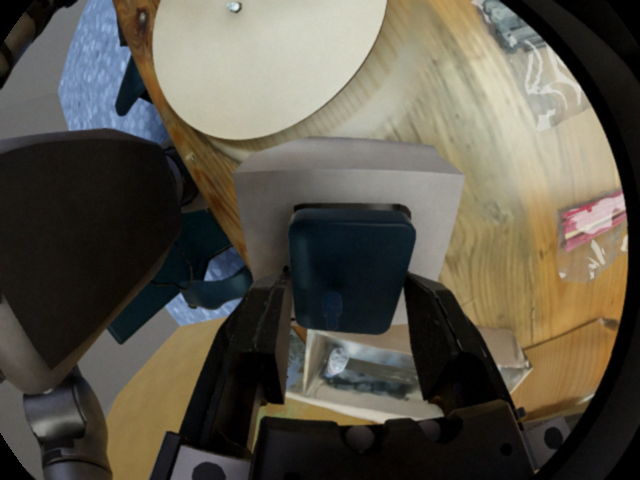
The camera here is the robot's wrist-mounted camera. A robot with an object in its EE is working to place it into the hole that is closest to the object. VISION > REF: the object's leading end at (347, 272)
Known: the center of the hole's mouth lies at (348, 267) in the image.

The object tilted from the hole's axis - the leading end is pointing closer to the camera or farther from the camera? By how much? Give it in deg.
farther, 3°
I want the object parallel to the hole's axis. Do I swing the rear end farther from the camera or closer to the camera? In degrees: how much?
farther, 3°
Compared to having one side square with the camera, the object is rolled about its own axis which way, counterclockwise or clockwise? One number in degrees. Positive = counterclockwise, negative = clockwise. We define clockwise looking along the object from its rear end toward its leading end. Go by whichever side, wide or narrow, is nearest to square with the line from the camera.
-8
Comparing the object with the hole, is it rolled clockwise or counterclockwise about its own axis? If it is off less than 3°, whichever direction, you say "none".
none
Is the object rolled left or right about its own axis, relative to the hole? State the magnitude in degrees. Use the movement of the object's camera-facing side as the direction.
right, 1°
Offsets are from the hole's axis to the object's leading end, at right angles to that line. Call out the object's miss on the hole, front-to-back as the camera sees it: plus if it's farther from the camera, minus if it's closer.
-3 mm
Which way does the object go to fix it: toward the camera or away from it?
Away from the camera, 3 mm.
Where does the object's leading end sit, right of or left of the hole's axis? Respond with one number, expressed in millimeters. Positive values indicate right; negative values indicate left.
-1
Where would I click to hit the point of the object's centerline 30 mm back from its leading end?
(352, 326)
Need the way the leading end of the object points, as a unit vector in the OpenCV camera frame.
[0.03, -0.51, 0.86]
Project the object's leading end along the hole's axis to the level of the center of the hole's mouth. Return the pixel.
(346, 261)
